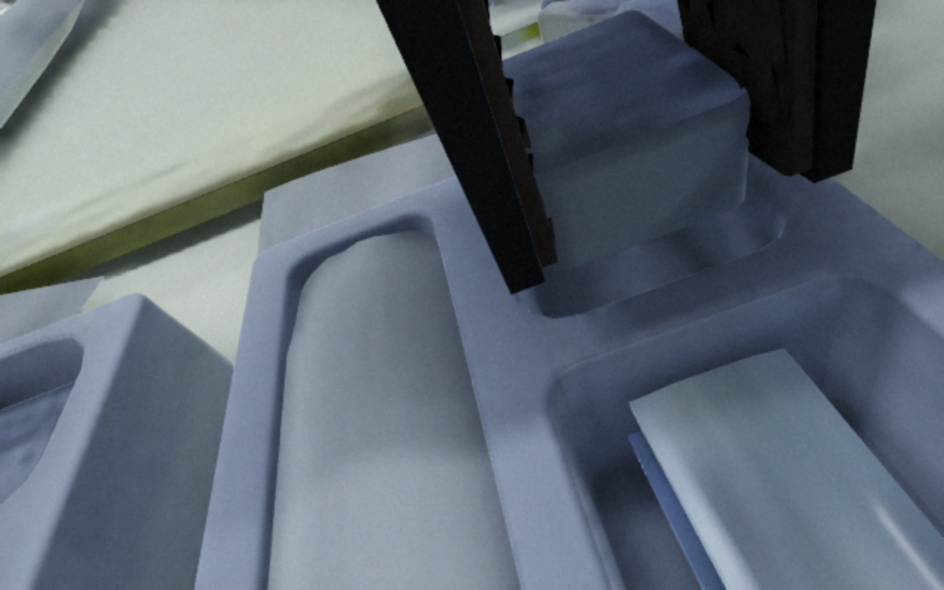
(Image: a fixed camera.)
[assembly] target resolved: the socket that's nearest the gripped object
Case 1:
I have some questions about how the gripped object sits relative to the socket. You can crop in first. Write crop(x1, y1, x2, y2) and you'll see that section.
crop(410, 0, 910, 500)
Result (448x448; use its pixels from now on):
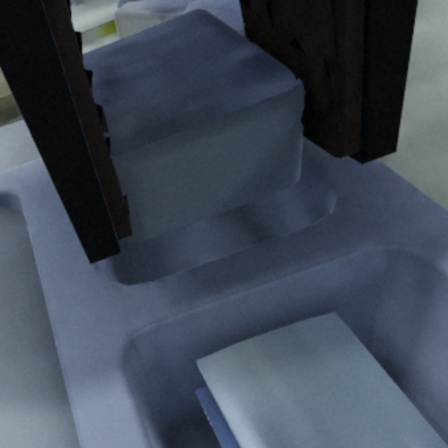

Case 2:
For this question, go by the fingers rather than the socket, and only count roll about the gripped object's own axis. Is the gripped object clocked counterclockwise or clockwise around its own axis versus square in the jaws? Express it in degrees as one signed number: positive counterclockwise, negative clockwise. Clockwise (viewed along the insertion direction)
1

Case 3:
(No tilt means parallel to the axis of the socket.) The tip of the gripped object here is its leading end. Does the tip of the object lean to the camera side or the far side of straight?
It leans to the far side, by 2°.

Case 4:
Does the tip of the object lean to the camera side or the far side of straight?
It leans to the far side, by 2°.

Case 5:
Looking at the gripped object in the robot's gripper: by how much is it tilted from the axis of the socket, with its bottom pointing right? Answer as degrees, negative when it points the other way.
-1

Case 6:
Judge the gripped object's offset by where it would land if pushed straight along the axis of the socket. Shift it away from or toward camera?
Toward

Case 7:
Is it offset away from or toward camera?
Away

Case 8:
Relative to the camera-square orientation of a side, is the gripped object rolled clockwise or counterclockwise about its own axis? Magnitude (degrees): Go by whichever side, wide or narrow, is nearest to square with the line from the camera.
17 degrees counterclockwise

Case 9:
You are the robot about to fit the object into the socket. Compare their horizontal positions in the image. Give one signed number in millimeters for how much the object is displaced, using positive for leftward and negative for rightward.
+1.0 mm

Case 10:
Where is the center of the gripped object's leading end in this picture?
[175, 165]

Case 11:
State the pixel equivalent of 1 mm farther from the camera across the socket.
3.6

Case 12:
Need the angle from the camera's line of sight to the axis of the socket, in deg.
53

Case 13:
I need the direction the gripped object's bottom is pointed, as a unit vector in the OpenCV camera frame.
[0.29, 0.66, 0.70]

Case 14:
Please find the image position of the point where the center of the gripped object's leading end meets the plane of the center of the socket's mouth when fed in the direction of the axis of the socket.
[178, 181]
